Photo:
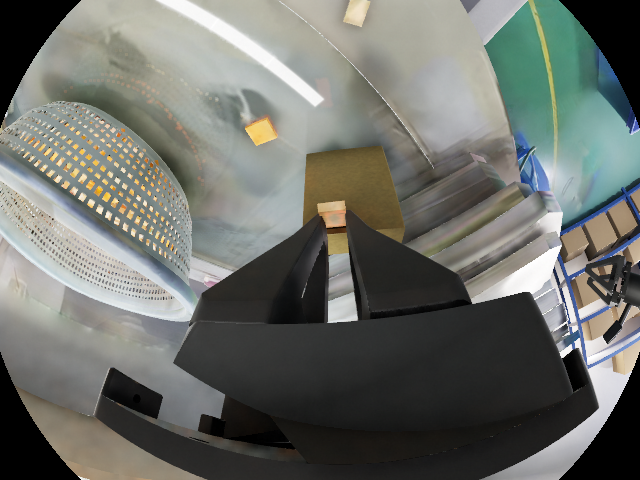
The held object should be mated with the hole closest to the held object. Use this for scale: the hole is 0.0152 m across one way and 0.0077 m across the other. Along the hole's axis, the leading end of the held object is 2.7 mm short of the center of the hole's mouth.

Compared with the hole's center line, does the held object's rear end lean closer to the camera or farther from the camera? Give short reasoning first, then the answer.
If it were straight, the held object would be seen about 35° from end-on
It's seen about 15° from end-on
Its rear end leans 35 - 15 = 20° closer to the camera, so its leading end points farther from the camera
Answer: closer

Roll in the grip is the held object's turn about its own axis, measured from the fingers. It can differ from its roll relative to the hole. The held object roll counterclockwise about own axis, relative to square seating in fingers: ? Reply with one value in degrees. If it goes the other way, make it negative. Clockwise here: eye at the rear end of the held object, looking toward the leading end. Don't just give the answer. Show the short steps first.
Across its leading end, its midline runs from (326, 224) to (347, 222)
Square in the fingers, that would run from (326, 224) to (347, 222)
So it's rolled about 0°
Answer: 0

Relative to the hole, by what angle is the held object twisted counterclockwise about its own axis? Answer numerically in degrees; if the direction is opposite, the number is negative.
1

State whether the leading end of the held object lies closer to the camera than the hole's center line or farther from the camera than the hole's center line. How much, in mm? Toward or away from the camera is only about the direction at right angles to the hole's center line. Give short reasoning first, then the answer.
Leading end at (336, 223), hole at (336, 222)
Gap along the axis ≈ 2.7 mm
Pushed straight in, it lands at (337, 226)
Its miss has a component of 3.5 px closer to the camera
Scale that way ≈ 1.51 px/mm
Offset = 3.5 / 1.51 = 2.3 mm
Answer: 2.3 mm closer

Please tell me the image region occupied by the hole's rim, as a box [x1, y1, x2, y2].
[323, 215, 351, 229]

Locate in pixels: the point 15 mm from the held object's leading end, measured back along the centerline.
(334, 215)

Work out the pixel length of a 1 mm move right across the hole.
1.8

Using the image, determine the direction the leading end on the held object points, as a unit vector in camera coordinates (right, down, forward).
[0.15, 0.18, 0.97]

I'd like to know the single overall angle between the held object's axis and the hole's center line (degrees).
21
